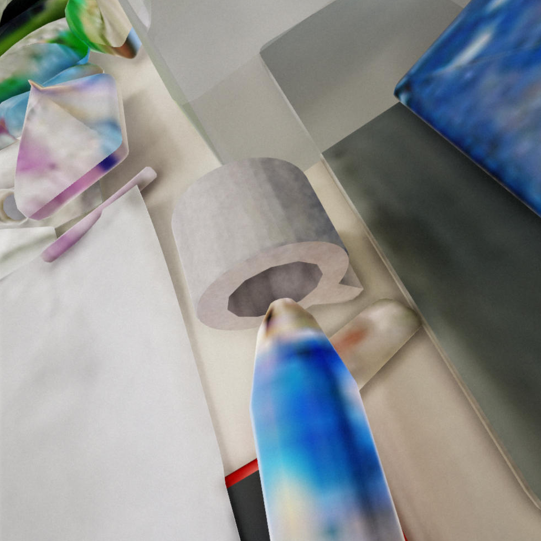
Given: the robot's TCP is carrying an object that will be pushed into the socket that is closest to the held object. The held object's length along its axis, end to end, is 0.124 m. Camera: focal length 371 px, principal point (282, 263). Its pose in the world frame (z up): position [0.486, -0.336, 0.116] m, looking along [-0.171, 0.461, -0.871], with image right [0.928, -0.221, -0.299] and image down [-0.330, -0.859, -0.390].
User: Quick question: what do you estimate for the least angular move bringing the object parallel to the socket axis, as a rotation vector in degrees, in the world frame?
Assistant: [2, 0, 8]

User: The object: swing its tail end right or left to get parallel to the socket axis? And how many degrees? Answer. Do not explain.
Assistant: Right, 8°

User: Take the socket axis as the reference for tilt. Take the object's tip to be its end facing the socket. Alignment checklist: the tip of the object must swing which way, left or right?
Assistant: left

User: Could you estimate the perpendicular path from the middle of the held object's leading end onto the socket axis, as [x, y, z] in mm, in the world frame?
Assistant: [-0.2, 0.0, 0.2]

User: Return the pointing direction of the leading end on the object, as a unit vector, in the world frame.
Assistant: [0.00, 1.00, -0.03]

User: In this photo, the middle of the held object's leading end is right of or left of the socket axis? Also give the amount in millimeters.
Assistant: Right, 0.2 mm

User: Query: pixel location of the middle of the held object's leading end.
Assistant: (281, 303)

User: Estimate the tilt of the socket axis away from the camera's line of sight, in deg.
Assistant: 65°

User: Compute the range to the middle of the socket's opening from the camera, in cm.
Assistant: 9.4 cm

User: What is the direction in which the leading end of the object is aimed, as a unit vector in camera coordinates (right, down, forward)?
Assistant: [-0.21, -0.85, 0.49]

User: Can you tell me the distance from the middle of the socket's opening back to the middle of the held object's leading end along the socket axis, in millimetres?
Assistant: 3.5 mm

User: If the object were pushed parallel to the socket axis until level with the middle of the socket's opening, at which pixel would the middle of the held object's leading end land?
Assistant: (276, 291)
